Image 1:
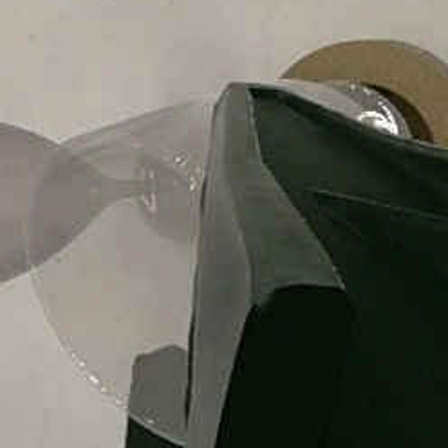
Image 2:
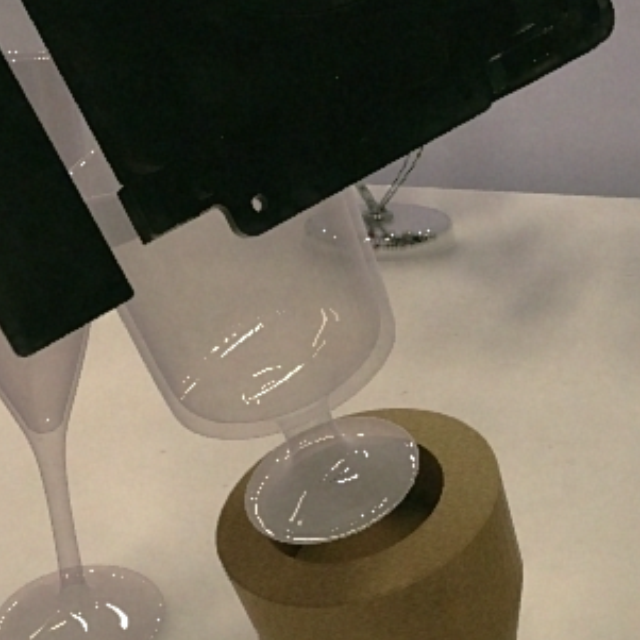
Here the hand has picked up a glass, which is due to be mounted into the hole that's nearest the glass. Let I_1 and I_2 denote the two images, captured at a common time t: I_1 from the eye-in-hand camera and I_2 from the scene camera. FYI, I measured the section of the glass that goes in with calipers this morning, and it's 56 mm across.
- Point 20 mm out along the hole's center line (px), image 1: (346, 172)
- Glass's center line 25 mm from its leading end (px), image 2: (305, 419)
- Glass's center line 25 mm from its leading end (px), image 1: (318, 173)
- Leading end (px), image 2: (332, 482)

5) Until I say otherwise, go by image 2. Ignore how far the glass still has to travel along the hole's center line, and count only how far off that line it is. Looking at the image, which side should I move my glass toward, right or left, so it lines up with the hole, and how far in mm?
Right, 4 mm

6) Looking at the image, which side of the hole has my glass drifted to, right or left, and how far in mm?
Left, 4 mm
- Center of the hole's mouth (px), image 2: (350, 495)
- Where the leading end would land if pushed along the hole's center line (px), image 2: (334, 488)

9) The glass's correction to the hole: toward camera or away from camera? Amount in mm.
Toward camera, 6 mm.

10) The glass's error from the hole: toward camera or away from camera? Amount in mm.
Away from camera, 6 mm.
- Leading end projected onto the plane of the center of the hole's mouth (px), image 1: (343, 152)
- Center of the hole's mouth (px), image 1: (361, 157)

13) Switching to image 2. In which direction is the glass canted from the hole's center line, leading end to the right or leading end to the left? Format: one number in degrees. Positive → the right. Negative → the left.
1.3
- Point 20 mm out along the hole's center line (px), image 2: (331, 444)
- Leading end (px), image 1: (341, 153)

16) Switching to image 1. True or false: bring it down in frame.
True

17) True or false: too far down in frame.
False
